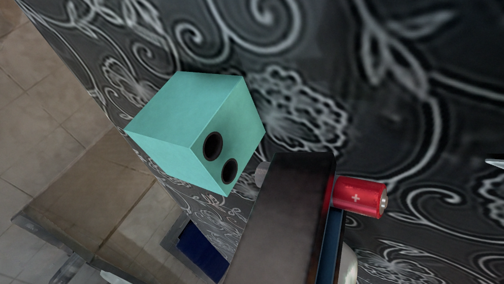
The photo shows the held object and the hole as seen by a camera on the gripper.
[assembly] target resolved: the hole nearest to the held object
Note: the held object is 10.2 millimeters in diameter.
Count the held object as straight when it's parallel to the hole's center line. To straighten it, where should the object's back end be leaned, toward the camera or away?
It should be leaned away from the camera.
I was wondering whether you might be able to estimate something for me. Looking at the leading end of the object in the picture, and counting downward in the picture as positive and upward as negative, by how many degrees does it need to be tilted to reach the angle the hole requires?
-3°
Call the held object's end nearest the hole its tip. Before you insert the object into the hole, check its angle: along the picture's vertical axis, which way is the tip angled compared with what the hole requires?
Down
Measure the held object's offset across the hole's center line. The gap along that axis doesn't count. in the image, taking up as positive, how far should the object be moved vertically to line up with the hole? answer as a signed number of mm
+5.7 mm
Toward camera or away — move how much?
1.9 mm away from the camera.
